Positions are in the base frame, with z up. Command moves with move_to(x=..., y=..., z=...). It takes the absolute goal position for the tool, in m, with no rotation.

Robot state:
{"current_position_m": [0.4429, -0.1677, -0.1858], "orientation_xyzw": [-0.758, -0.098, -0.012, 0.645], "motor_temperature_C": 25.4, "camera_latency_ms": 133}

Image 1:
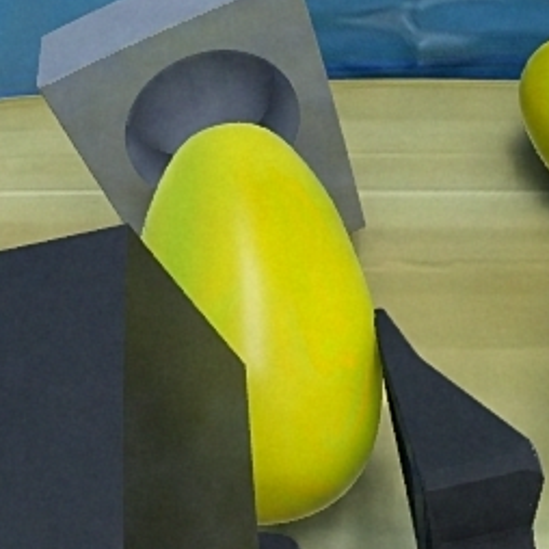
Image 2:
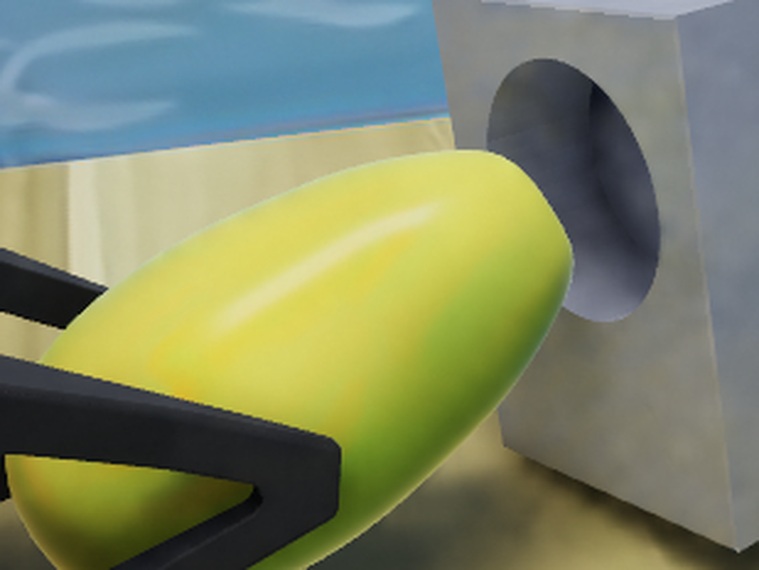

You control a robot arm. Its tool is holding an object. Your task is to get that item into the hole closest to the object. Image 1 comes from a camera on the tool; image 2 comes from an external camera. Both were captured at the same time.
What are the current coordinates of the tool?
[0.4429, -0.1677, -0.1858]
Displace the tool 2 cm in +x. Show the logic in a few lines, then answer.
Now at [0.4429, -0.1677, -0.1858]
Move by [0.0200, 0.0000, 0.0000]
x: 0.4429 + 0.0200 = 0.4629
y: -0.1677 + 0.0000 = -0.1677
z: -0.1858 + 0.0000 = -0.1858
Answer: move_to(x=0.4629, y=-0.1677, z=-0.1858)
